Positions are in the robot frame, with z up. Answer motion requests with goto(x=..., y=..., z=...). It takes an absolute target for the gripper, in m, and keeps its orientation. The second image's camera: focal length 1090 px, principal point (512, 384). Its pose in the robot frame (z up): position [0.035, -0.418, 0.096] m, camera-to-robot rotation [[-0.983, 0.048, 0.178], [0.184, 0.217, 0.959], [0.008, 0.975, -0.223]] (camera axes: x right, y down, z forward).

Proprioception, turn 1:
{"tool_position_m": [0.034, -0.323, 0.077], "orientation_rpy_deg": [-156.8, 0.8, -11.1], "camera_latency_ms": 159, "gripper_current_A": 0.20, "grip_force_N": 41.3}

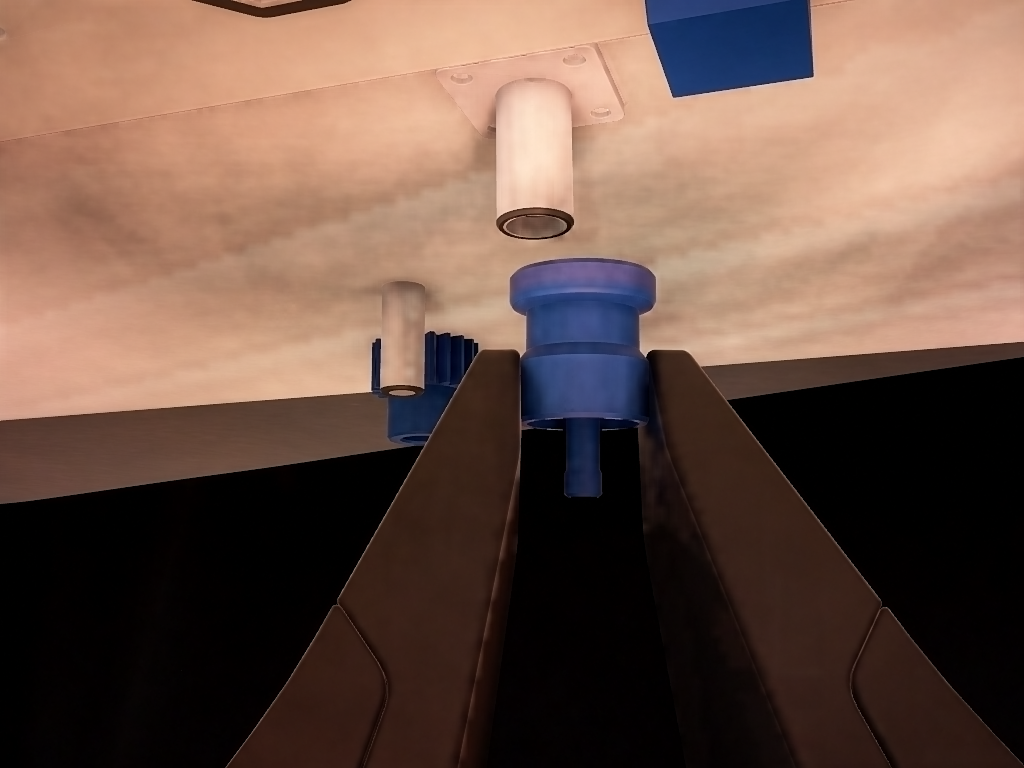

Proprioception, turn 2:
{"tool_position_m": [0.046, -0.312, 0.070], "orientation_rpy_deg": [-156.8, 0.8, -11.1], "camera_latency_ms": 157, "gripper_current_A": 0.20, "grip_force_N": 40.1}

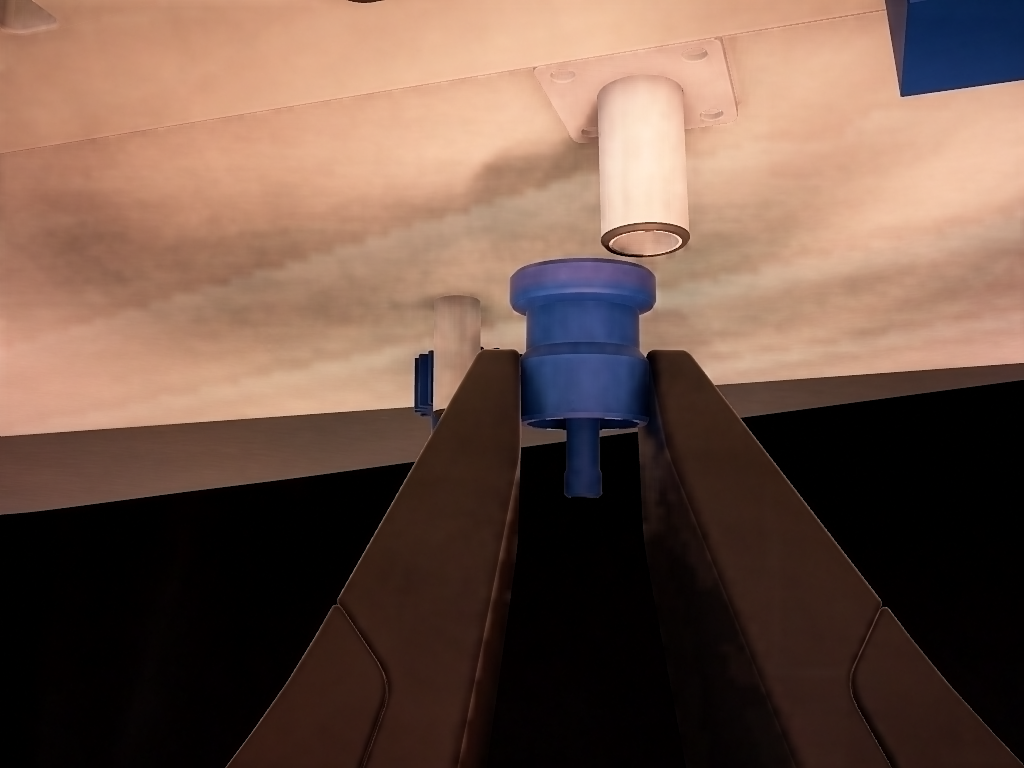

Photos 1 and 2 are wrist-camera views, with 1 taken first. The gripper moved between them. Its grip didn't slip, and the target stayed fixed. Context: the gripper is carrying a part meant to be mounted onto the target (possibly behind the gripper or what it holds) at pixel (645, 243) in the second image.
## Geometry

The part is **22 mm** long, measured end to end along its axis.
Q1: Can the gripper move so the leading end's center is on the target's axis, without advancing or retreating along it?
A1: goto(x=0.040, y=-0.316, z=0.070)

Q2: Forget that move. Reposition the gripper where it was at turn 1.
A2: goto(x=0.034, y=-0.323, z=0.077)

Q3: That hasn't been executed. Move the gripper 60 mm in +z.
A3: goto(x=0.046, y=-0.312, z=0.130)
